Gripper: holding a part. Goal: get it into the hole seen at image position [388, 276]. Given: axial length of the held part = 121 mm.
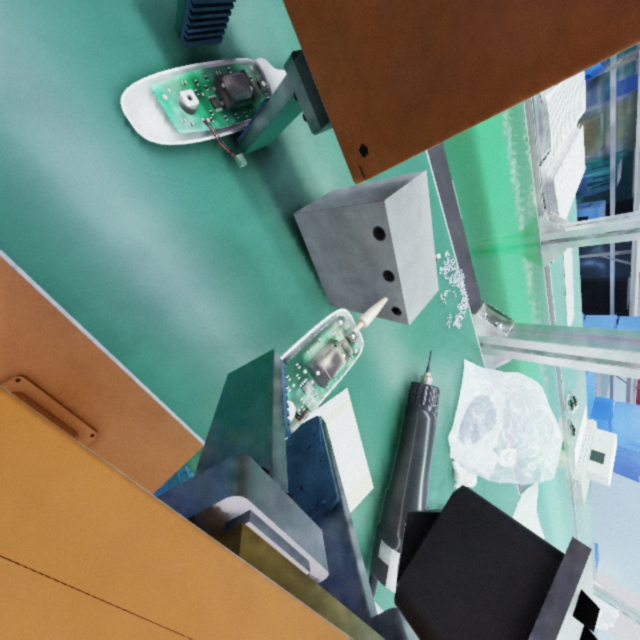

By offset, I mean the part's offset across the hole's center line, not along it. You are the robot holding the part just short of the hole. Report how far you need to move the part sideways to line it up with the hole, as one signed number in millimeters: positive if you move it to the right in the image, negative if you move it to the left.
-8.4 mm
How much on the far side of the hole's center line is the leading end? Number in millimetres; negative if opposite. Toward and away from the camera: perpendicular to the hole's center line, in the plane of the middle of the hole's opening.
8.1
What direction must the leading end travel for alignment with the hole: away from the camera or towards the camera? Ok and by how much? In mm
8.1 mm towards
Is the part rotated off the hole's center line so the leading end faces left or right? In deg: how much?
0 degrees
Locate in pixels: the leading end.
[385, 298]
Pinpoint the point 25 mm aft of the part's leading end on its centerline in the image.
[361, 323]
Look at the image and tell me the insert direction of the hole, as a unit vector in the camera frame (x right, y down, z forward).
[0.67, -0.61, 0.43]
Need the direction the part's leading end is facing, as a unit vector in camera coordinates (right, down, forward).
[0.66, -0.61, 0.44]
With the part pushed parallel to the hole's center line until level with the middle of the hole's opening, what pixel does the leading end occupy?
[392, 292]
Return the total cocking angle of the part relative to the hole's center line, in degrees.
1
